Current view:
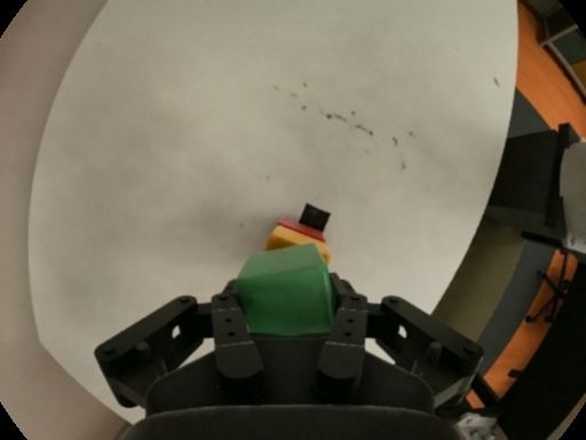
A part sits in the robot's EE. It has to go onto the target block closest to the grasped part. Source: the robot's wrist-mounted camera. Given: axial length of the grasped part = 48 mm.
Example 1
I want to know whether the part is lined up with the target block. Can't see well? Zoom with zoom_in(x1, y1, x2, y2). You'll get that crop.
zoom_in(240, 180, 390, 330)
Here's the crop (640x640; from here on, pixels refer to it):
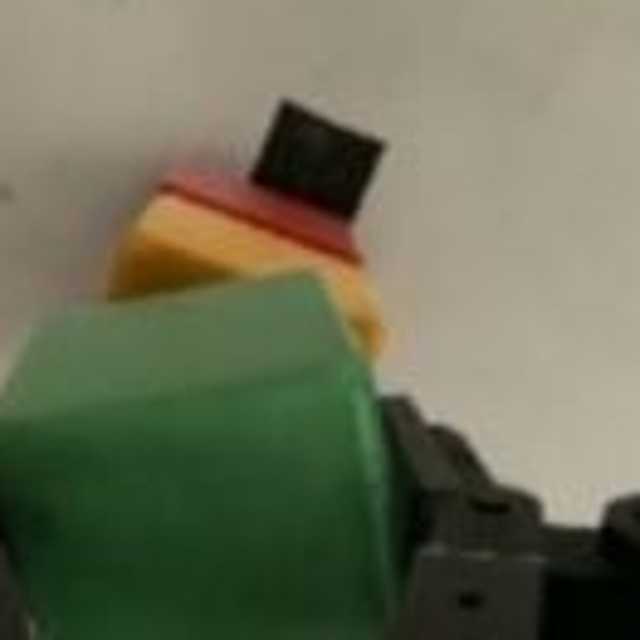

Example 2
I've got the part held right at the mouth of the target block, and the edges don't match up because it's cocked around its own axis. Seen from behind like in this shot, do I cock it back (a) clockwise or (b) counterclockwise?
a

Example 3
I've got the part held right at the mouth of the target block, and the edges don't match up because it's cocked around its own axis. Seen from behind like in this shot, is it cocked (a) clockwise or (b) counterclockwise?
b

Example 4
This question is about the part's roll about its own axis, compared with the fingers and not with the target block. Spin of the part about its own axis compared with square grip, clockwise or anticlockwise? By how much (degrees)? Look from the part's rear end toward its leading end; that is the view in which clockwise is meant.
11° anticlockwise

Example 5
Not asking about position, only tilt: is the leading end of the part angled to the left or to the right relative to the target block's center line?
left

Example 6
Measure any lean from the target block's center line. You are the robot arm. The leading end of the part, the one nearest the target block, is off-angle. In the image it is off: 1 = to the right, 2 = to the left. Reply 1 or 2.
2

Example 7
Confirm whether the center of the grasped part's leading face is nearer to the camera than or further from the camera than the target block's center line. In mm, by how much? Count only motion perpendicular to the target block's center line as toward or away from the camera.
0.6 mm further

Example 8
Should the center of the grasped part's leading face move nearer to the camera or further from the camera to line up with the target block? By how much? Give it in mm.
0.6 mm nearer

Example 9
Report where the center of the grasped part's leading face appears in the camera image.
[203, 425]

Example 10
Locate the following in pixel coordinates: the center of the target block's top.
[209, 406]

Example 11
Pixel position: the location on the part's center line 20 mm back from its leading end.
[204, 478]

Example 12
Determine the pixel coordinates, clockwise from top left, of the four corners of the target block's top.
[128, 232], [390, 334], [284, 561], [40, 470]

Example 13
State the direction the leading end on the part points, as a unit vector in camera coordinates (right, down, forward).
[-0.03, -0.15, 0.99]

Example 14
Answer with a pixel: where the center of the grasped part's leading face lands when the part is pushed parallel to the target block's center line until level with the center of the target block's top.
[206, 409]
